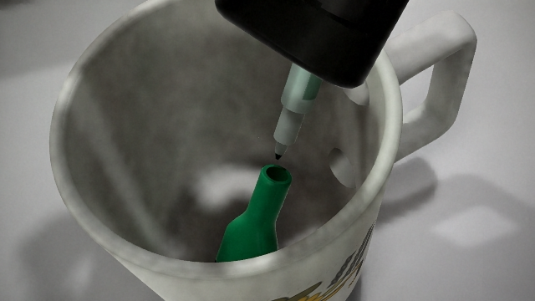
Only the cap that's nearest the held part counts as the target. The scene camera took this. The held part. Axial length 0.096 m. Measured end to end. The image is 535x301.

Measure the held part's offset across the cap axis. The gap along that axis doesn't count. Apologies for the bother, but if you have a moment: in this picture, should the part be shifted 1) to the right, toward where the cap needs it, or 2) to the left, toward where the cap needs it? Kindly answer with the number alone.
1

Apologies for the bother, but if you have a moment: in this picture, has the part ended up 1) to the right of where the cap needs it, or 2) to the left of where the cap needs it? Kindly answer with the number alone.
2

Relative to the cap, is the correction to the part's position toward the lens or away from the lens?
Toward the lens

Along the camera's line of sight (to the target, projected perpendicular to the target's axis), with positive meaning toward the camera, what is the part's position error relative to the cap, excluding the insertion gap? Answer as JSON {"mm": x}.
{"mm": -4}
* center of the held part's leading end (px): (277, 159)
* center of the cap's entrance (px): (277, 174)
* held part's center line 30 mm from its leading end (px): (305, 80)
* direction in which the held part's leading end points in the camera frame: [-0.26, 0.77, 0.57]
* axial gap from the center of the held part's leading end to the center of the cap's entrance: 3 mm
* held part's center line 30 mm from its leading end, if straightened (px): (306, 79)
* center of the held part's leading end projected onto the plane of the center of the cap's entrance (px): (274, 166)
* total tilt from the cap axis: 1°
